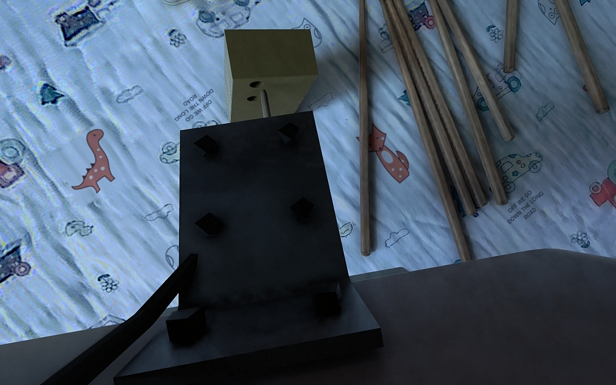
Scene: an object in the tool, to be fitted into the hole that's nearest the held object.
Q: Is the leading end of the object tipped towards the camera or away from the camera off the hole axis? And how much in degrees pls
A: Unclear from this view: probably between 4° towards and 25° away. A closer look or another angle would help.
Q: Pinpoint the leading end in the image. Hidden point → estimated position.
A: (263, 90)
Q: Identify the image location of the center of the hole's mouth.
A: (256, 84)
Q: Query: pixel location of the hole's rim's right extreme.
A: (263, 83)
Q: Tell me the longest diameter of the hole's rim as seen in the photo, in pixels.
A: 14 px
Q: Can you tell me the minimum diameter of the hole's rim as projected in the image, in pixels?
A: 6 px
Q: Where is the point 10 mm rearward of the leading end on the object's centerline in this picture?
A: (265, 107)
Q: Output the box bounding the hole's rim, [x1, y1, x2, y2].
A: [249, 81, 263, 87]
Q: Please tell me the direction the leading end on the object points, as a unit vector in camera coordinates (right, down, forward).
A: [-0.17, -0.97, 0.18]
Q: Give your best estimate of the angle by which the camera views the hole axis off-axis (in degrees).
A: 66°
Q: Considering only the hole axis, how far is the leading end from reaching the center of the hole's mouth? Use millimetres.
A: 3.3 mm
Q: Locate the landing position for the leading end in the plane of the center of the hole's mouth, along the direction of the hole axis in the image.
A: (262, 85)
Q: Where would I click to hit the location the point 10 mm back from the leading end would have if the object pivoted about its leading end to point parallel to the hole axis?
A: (266, 108)
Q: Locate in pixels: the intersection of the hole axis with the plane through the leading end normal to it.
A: (257, 90)
